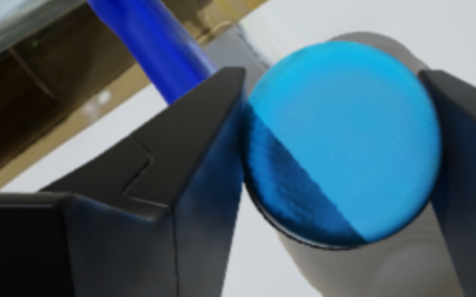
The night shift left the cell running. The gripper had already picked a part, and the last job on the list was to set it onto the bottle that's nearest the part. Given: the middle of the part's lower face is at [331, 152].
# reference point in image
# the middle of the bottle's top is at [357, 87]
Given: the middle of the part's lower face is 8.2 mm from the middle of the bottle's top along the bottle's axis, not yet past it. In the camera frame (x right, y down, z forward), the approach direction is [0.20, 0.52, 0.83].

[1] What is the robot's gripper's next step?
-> Tilt the part's back end 11° to the left and 16° away from the viewer, pivoting on its leading end. Move the part 8.1 mm to the right and 14.6 mm away from the viewer. Then push it straight on.
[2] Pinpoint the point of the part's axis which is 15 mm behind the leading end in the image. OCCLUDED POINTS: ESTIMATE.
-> [343, 138]
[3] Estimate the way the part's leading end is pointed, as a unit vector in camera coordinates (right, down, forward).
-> [-0.05, 0.33, 0.94]
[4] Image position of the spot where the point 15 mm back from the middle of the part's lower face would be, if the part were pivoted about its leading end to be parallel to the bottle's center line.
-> [317, 118]
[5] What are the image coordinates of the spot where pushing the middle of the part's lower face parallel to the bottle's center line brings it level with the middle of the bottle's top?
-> [338, 168]
